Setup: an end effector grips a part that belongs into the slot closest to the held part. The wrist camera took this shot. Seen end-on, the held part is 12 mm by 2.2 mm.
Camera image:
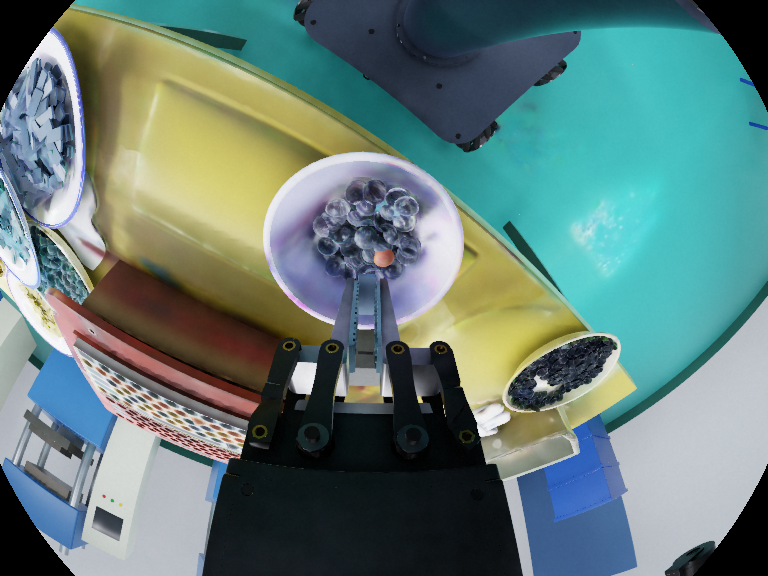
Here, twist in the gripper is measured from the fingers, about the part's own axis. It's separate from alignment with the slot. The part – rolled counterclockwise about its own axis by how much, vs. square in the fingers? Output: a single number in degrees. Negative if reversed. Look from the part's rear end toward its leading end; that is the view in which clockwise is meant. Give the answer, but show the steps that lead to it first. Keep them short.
Across its leading end, its midline runs from (358, 314) to (374, 314)
Square in the fingers, that would run from (358, 313) to (374, 314)
So it's rolled about 2° counterclockwise
Answer: 2
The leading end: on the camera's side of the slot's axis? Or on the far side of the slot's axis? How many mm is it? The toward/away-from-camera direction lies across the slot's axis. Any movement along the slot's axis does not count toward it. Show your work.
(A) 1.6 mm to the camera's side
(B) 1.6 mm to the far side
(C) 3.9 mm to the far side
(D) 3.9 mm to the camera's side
Leading end at (366, 314), slot at (365, 352)
Gap along the axis ≈ 40.1 mm
Pushed straight in, it lands at (362, 348)
Its miss has a component of 3.8 px away from the camera
Scale that way ≈ 0.97 px/mm
Offset = 3.8 / 0.97 = 3.9 mm
Answer: C
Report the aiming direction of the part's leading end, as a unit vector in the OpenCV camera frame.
[-0.06, 0.78, 0.62]
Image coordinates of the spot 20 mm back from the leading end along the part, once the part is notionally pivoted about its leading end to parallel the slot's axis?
(368, 293)
